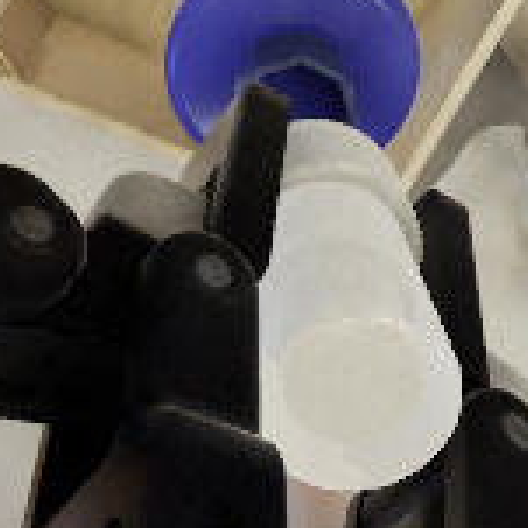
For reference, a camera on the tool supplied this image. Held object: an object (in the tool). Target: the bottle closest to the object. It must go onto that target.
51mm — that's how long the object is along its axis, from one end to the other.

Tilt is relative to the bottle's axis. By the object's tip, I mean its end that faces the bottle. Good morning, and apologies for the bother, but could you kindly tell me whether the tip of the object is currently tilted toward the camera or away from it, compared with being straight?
Away
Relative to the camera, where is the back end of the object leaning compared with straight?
Toward the camera
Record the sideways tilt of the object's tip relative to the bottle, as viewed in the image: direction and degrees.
Left, 3°
